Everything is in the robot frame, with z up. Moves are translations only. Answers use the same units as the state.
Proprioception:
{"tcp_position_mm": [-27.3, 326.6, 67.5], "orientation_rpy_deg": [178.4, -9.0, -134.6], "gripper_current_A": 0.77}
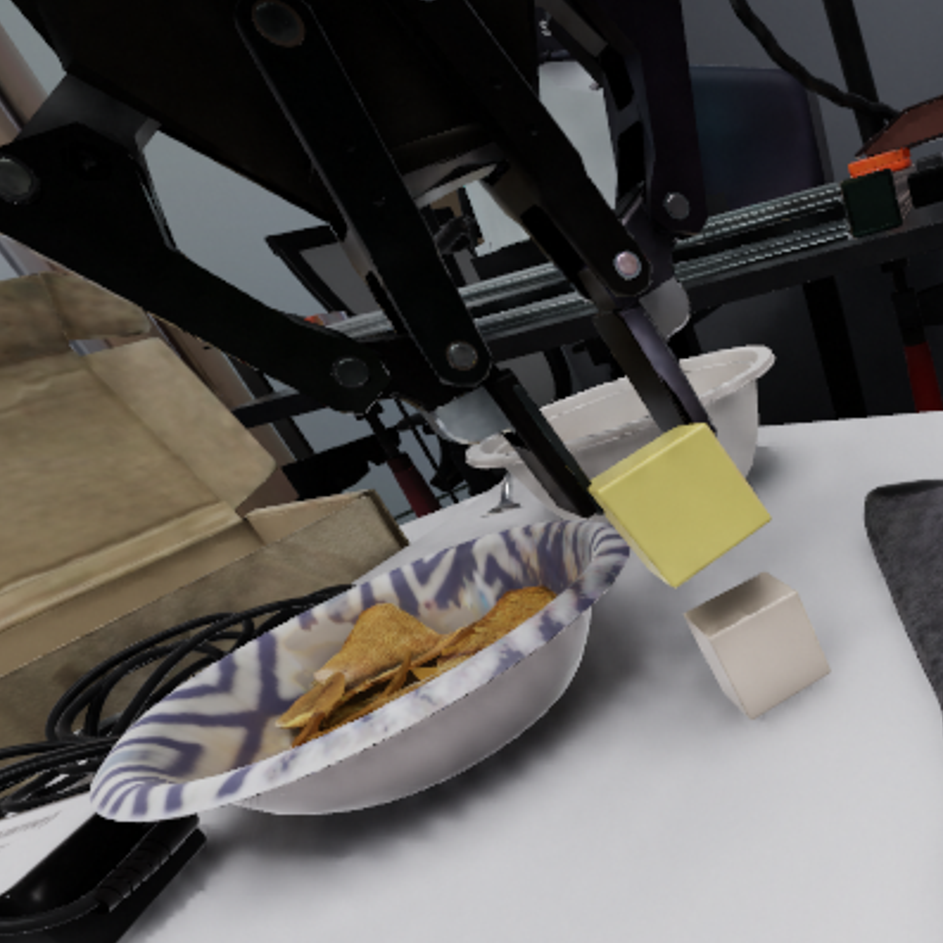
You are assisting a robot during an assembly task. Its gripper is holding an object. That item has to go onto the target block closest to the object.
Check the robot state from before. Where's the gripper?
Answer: [-27.3, 326.6, 67.5]
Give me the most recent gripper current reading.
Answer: 0.77 A
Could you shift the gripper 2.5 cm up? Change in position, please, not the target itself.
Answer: [0.0, 0.0, 25.0]
